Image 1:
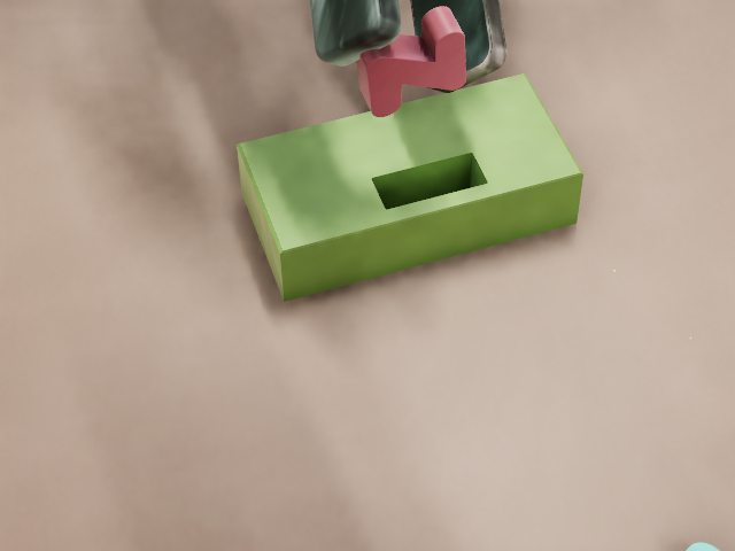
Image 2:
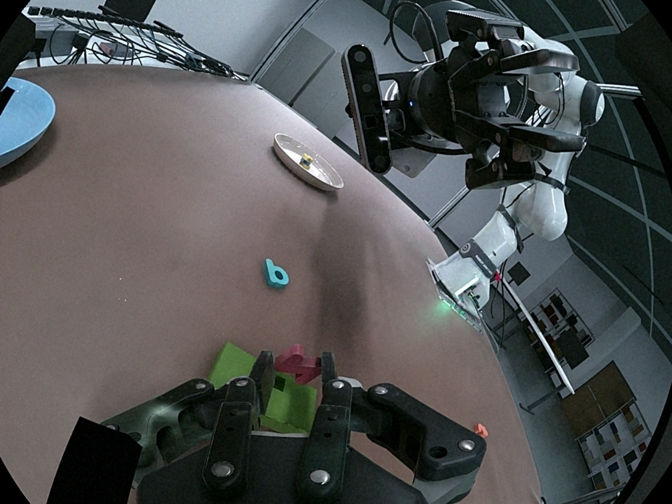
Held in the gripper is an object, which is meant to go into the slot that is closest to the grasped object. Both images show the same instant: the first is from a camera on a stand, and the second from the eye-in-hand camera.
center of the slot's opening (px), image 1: x=429, y=180
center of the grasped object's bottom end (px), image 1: x=413, y=91
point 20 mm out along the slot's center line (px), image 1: x=431, y=123
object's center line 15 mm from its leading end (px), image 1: x=410, y=52
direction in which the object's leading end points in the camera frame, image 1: [0.06, 0.50, 0.86]
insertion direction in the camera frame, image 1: [0.01, 0.63, 0.77]
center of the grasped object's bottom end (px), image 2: x=287, y=373
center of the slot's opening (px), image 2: x=268, y=377
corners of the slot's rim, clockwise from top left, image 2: x=254, y=362, x=285, y=379, x=283, y=392, x=249, y=375
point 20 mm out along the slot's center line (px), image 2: x=282, y=366
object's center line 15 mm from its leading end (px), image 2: x=303, y=362
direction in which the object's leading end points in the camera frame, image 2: [-0.71, 0.65, 0.27]
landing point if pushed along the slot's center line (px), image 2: x=268, y=386
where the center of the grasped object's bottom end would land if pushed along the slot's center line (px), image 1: x=412, y=163

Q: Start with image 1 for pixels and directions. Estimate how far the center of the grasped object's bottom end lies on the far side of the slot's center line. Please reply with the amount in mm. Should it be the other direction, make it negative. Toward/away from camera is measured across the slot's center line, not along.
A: 5.5

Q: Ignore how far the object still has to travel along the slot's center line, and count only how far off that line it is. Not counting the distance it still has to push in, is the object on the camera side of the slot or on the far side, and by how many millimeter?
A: On the far side, 5.5 mm.

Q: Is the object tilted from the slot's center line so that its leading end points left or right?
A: right

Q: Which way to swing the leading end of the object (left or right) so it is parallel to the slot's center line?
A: left

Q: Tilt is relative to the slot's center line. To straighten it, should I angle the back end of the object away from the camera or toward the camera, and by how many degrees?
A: Away from the camera, 9 degrees

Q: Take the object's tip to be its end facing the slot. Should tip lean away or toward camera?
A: toward

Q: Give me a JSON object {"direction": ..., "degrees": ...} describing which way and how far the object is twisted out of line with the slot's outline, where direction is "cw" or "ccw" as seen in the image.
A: {"direction": "ccw", "degrees": 3}

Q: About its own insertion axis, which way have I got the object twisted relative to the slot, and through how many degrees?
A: Counterclockwise, through 3 degrees.

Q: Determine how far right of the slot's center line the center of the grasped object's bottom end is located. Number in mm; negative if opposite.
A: -4.4

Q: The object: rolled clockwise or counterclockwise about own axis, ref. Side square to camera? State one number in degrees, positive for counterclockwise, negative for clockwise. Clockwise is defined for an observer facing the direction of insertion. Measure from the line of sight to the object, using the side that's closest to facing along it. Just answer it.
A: 19

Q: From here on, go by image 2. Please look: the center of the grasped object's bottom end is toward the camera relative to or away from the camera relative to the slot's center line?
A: toward

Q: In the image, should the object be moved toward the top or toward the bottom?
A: Top

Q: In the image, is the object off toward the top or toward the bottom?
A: Bottom
